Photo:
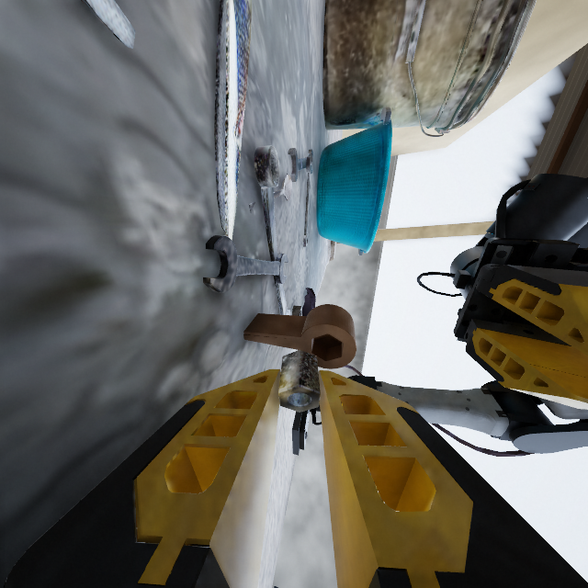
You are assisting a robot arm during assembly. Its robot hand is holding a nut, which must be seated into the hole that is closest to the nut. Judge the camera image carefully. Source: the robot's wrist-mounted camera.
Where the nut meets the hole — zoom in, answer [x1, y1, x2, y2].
[210, 290, 360, 440]
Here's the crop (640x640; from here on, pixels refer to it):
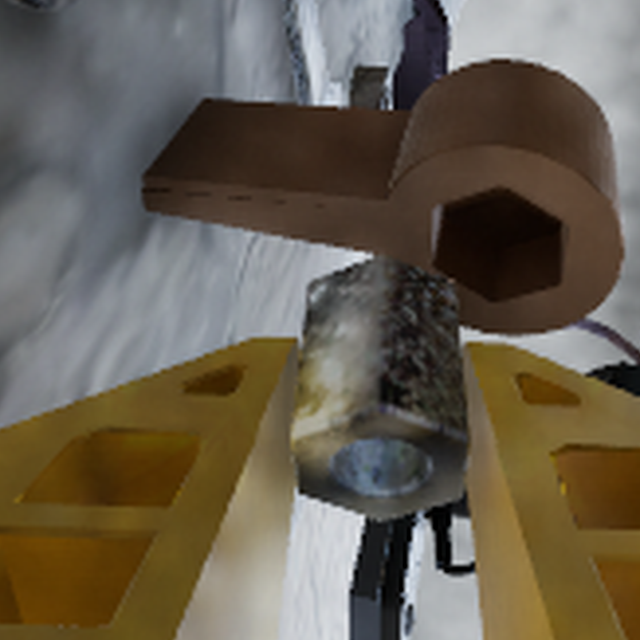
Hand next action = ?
Swing the nut's rear end 11 degrees left and 5 degrees toward the camera, pivoting on its leading end. Shift the nut 13.1 mm right and 2.5 mm away from the camera. Then push it straight in.
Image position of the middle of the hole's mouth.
[497, 246]
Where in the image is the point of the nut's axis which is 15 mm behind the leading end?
[380, 432]
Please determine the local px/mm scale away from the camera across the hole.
5.6
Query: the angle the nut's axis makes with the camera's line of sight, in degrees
51 degrees
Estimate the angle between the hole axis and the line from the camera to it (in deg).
41 degrees
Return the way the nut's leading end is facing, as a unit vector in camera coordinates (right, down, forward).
[0.03, -0.51, 0.86]
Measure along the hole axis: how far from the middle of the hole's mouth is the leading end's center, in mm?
18.7 mm
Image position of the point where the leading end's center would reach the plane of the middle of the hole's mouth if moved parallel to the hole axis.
[407, 212]
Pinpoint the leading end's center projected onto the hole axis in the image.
[487, 352]
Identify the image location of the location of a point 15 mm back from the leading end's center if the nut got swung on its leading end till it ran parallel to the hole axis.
[353, 420]
